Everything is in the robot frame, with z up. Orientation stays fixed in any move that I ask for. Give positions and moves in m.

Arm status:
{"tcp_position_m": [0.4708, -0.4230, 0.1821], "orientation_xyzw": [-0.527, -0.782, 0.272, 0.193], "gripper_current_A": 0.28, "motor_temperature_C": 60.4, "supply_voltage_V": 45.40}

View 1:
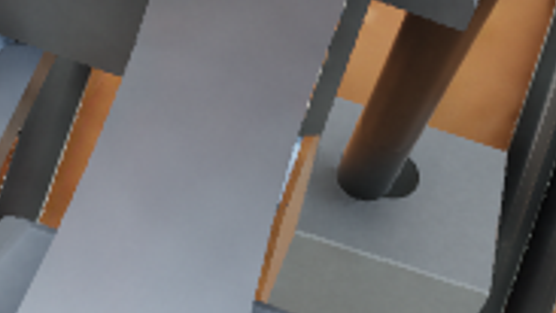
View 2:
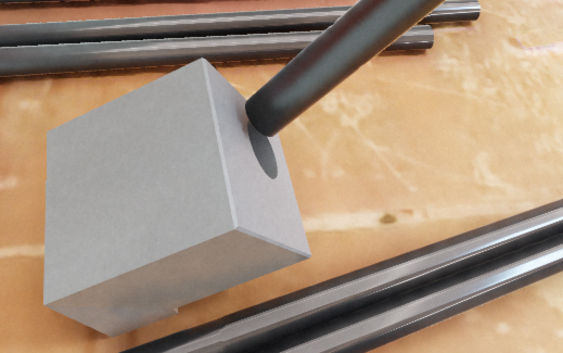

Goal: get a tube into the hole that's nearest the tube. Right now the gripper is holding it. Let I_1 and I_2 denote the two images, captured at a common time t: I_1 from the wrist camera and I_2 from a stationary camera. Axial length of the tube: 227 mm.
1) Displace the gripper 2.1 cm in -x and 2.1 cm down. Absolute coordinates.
[0.4498, -0.4230, 0.1611]

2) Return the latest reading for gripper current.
0.28 A
